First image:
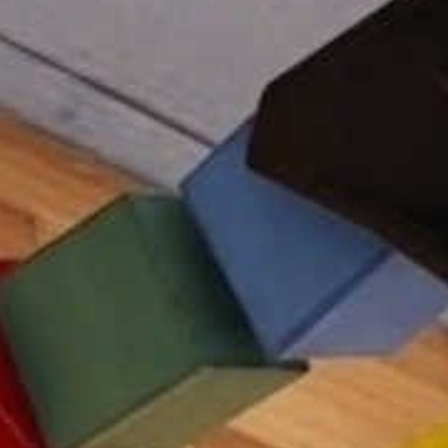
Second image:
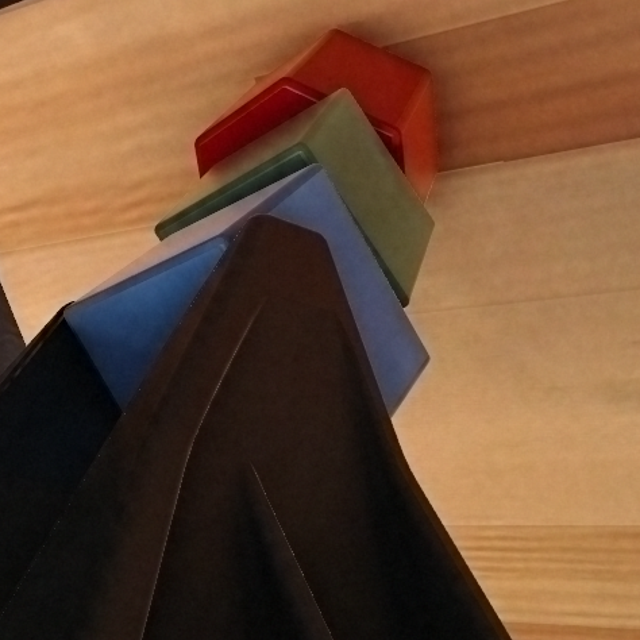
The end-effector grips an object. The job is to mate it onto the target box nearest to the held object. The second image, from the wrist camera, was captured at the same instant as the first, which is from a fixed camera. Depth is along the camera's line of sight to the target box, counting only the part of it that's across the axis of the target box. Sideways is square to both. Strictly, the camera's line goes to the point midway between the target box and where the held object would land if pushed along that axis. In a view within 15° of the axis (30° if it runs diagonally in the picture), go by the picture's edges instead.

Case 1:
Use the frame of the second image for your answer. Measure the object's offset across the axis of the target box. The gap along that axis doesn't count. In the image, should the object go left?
Yes

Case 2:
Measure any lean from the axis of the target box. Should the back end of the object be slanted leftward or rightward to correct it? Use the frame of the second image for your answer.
It should be slanted rightward.

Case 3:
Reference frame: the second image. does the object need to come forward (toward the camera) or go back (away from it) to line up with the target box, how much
back, 2.4 mm

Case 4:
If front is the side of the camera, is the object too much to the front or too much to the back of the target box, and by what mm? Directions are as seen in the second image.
Too much to the front, 2.4 mm.

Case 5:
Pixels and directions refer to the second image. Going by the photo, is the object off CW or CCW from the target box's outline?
It's off 2° CW.

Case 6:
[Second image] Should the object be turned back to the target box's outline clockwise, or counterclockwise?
counterclockwise

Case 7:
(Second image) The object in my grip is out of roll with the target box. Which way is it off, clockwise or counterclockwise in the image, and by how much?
Clockwise, by 2°.
